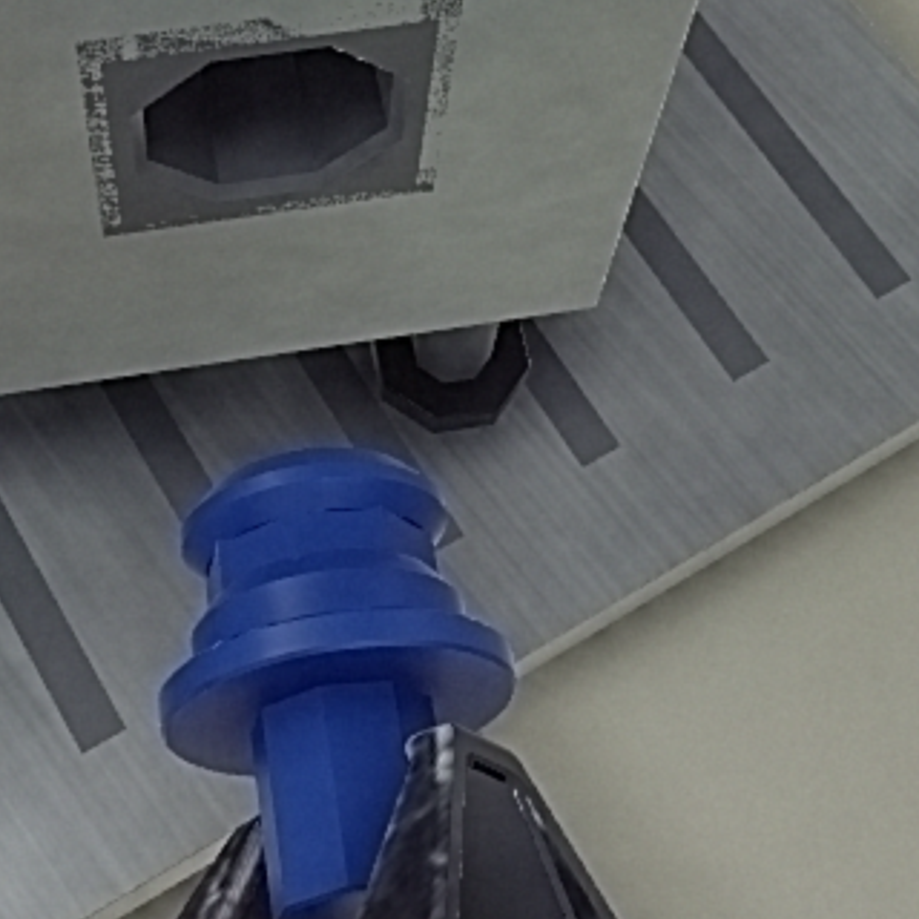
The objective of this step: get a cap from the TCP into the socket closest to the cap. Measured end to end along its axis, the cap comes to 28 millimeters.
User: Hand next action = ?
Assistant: Tilt the cap's rear end 6° further from the camera, pivoting on its leading end. Move the cap 2.0 mm to the right and 0.7 mm further from the camera. Then push it straight in.
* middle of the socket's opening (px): (269, 127)
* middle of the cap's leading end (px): (309, 497)
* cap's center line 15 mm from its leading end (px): (339, 708)
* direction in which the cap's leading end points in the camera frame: [-0.14, -0.82, 0.55]
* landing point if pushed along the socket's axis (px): (242, 127)
